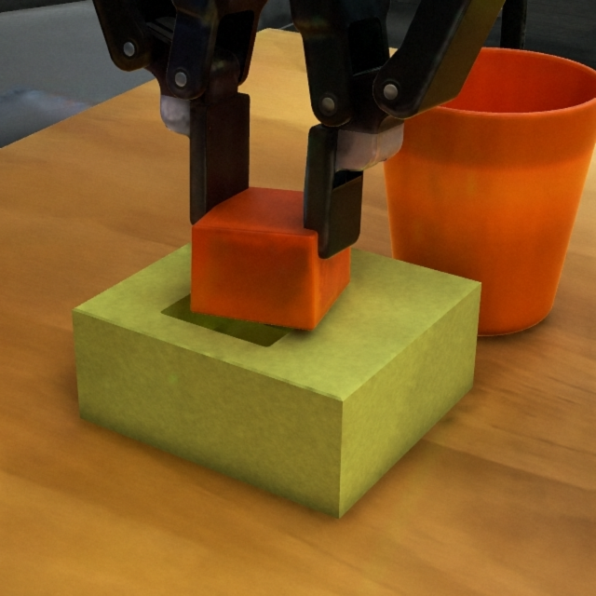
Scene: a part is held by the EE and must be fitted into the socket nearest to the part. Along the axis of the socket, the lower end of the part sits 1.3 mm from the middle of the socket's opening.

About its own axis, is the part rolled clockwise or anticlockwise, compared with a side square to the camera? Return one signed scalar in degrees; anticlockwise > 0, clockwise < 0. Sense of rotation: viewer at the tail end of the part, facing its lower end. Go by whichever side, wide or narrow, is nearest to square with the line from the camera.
-20
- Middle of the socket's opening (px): [249, 304]
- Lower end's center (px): [272, 297]
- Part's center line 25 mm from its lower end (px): [272, 218]

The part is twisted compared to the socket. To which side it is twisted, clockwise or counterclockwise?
Counterclockwise

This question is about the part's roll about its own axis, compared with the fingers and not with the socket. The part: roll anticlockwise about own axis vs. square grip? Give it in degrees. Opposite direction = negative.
13
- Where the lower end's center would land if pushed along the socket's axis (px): [272, 301]
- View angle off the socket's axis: 63°

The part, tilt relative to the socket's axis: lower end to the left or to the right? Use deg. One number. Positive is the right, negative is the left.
0

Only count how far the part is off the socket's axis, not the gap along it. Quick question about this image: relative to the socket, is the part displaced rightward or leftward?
It's displaced rightward.

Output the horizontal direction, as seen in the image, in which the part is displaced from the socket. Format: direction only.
right

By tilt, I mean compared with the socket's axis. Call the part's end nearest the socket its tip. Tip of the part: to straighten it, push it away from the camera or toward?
Away

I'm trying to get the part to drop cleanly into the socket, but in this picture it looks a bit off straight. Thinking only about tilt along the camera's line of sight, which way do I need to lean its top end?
Toward the camera
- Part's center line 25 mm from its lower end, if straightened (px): [272, 220]
